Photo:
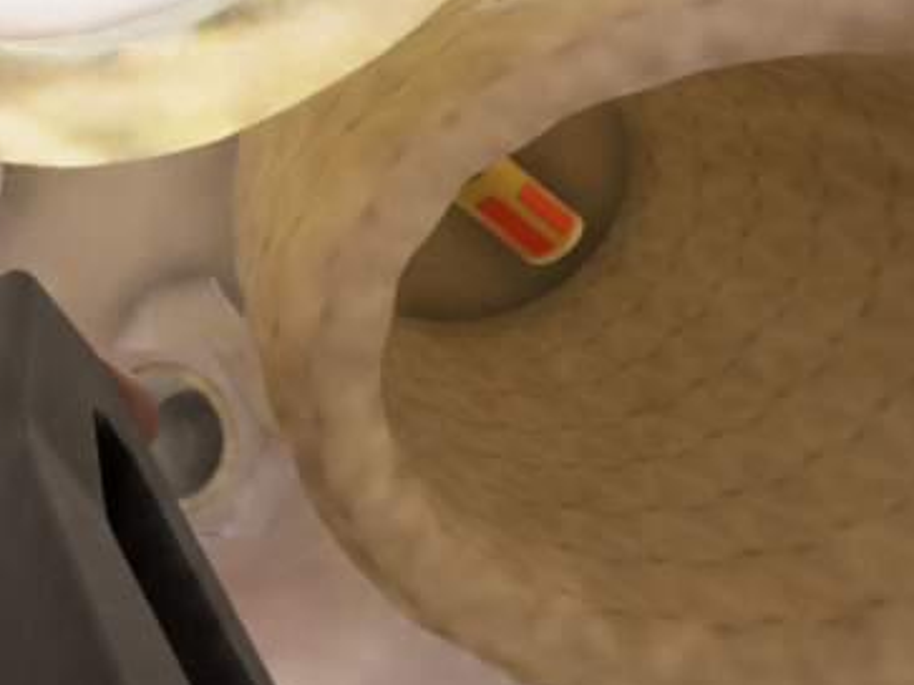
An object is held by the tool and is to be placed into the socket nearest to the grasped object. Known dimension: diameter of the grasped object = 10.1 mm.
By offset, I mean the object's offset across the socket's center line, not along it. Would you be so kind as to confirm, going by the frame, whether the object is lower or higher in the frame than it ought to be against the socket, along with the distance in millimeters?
Higher, 1 mm
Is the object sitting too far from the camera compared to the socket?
Yes
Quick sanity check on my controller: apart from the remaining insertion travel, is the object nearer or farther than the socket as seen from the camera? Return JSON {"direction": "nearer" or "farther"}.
{"direction": "farther"}
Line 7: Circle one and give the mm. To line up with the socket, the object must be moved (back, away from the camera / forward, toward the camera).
Forward, toward the camera, 2 mm
